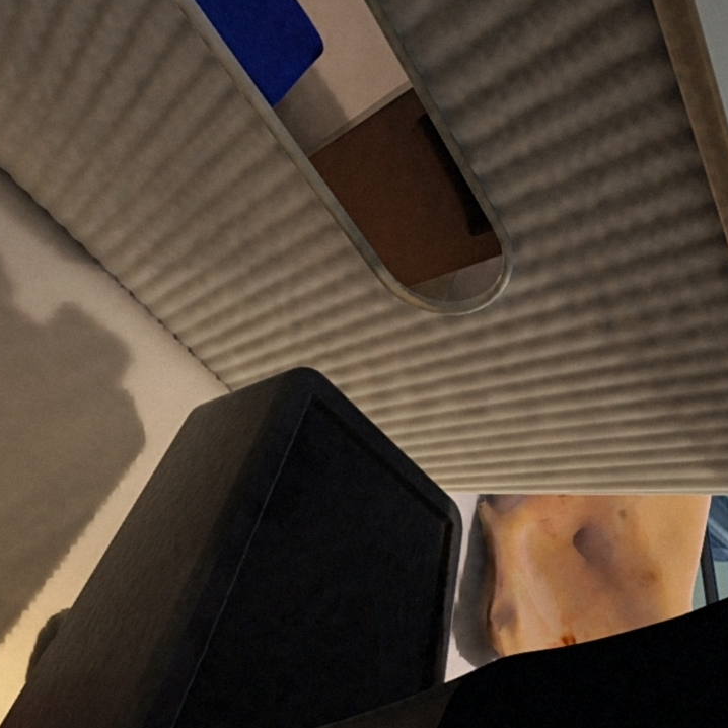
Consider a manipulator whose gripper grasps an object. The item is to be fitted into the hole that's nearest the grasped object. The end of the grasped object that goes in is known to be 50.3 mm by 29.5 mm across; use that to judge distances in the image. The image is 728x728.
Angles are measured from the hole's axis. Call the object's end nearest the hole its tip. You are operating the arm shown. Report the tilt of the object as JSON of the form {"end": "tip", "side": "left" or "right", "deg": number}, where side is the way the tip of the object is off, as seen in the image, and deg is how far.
{"end": "tip", "side": "left", "deg": 7}
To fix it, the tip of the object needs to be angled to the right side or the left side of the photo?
It needs to be angled to the right side.
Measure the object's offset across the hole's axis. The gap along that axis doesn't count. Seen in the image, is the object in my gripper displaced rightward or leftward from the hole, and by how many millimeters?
Rightward, 0.8 mm
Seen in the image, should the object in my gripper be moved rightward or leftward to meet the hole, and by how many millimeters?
Leftward, 0.8 mm
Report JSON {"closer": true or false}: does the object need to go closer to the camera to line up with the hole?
{"closer": false}
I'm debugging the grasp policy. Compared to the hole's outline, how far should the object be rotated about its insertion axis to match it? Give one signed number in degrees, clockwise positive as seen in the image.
2°
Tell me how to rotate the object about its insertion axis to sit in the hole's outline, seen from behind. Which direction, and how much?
Clockwise, 2 degrees
